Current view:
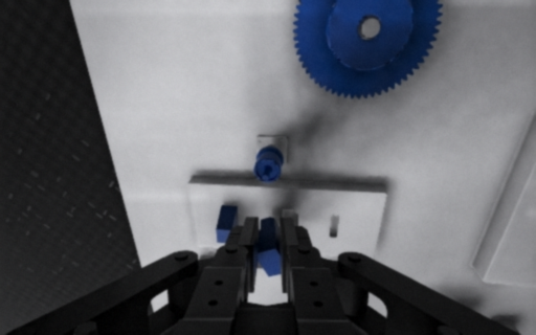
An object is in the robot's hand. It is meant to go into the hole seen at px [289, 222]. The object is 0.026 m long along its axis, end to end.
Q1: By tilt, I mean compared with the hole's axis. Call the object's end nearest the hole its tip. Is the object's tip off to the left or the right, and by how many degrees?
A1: The left, 6°
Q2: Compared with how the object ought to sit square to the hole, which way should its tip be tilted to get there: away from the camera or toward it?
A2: Away from the camera
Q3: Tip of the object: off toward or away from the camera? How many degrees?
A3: Toward, 8°
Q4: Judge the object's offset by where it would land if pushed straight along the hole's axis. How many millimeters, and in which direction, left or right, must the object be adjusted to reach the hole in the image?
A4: 11 mm, right
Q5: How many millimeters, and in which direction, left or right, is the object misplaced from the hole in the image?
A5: 11 mm, left
